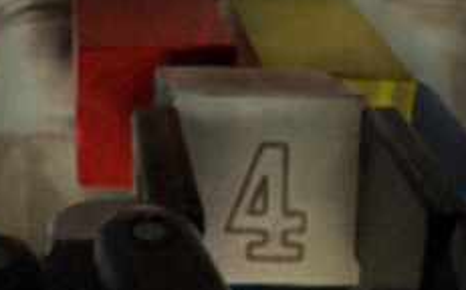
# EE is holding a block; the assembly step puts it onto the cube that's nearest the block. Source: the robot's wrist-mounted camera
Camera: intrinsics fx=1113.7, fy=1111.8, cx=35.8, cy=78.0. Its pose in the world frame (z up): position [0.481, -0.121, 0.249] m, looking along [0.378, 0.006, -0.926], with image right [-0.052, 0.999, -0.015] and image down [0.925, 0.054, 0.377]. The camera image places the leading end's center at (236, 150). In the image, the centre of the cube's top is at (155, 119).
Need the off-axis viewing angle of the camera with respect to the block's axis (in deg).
15 degrees
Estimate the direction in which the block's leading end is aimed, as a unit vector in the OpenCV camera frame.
[0.02, -0.15, 0.99]
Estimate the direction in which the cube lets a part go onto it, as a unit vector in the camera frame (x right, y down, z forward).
[0.01, -0.38, 0.93]
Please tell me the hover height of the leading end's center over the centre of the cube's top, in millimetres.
12.2 mm
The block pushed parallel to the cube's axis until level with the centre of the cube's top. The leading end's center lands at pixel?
(226, 121)
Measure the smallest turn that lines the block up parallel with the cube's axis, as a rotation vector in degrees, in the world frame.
[-1, 14, 0]
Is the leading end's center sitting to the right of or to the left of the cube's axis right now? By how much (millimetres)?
Right, 12.3 mm
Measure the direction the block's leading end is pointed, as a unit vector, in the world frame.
[0.24, 0.02, -0.97]
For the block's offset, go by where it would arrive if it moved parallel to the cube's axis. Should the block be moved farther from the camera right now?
No
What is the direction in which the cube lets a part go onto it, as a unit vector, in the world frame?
[0.00, 0.00, -1.00]
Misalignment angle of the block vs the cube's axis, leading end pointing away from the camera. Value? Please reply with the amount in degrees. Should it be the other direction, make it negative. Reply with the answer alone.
13
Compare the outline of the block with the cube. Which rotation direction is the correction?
Counterclockwise
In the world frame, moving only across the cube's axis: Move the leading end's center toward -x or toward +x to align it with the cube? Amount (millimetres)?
+x, 0.4 mm
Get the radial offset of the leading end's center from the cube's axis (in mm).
13.0 mm
